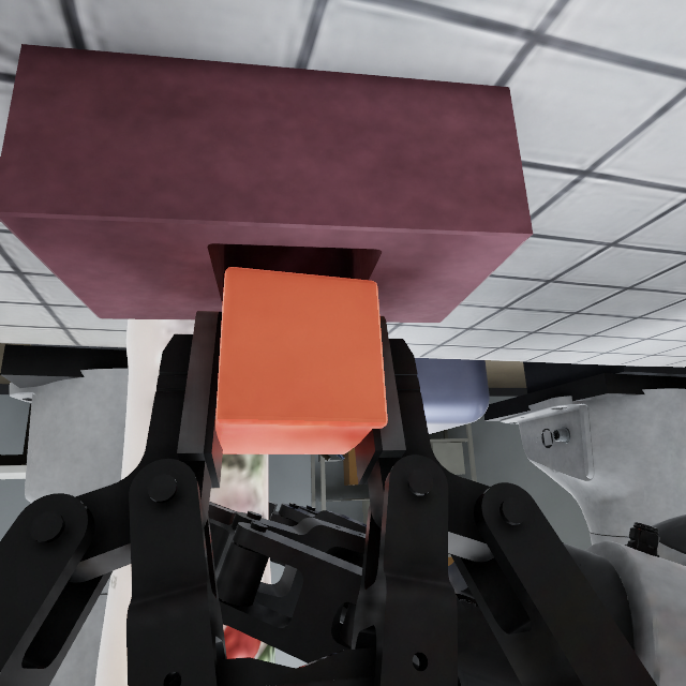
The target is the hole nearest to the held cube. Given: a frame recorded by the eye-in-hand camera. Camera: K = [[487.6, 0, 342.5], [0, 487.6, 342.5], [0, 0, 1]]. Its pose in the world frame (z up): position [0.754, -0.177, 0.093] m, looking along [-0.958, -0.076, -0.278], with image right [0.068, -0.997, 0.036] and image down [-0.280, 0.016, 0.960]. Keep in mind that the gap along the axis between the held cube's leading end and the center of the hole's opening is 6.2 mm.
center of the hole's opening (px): (293, 281)
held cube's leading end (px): (292, 306)
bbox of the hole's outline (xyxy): [206, 243, 383, 309]
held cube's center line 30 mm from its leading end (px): (292, 420)
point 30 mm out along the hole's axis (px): (294, 396)
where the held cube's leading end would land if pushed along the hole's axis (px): (292, 284)
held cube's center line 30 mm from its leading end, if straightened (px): (293, 422)
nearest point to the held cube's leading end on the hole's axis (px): (293, 304)
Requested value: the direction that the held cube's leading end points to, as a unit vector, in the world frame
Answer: [-0.11, 0.00, -0.99]
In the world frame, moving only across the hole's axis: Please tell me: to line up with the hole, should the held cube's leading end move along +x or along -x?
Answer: +x
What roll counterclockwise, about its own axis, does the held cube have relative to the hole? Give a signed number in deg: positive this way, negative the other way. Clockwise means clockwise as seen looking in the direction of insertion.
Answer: -7
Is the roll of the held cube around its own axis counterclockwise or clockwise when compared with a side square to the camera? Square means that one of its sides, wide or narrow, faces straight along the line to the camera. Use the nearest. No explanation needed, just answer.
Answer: clockwise
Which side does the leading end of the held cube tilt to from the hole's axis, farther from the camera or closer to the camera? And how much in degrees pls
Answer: farther, 6°
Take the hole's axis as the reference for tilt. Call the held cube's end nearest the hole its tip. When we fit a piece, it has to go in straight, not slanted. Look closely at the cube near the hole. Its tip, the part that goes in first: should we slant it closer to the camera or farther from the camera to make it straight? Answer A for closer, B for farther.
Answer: A
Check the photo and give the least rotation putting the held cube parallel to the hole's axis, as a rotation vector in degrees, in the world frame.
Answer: [0, -6, 0]
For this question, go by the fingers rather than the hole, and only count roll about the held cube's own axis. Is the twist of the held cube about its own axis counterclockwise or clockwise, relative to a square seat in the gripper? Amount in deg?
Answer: clockwise, 6°
